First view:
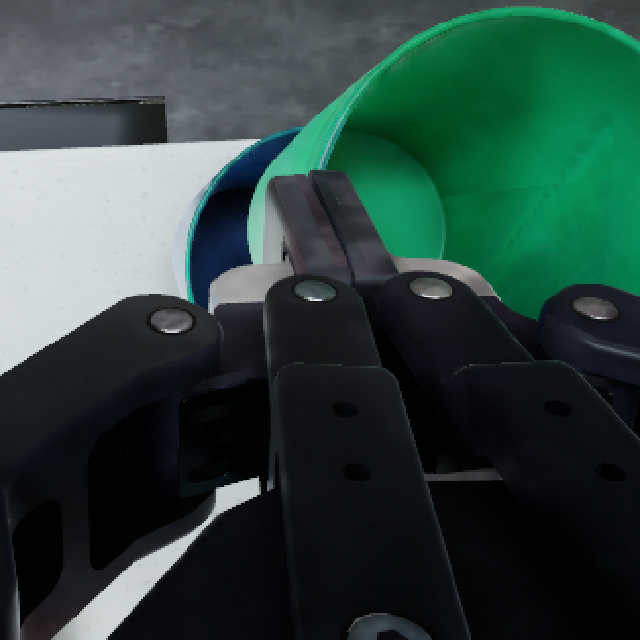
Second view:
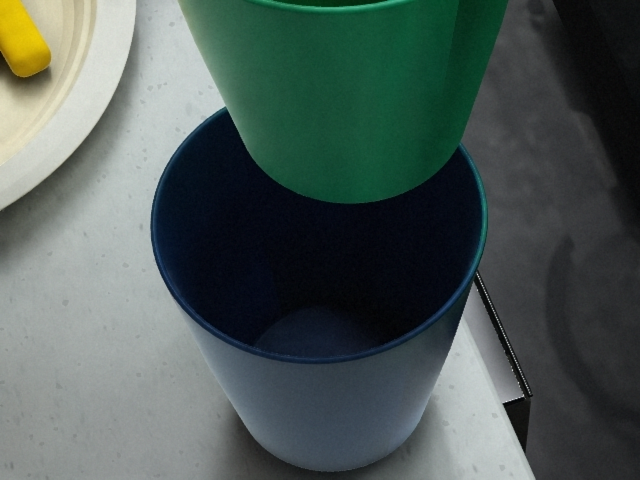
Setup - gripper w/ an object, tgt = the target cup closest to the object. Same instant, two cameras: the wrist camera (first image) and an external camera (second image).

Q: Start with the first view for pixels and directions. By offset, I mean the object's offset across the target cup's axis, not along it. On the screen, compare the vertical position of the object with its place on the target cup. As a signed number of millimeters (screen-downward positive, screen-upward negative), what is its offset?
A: -10 mm

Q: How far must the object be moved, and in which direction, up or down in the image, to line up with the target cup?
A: 10 mm down

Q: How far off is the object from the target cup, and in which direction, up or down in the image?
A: 10 mm up

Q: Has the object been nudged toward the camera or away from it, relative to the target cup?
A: Toward it

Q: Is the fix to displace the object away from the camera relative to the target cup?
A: Yes

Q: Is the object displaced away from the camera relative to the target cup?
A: No
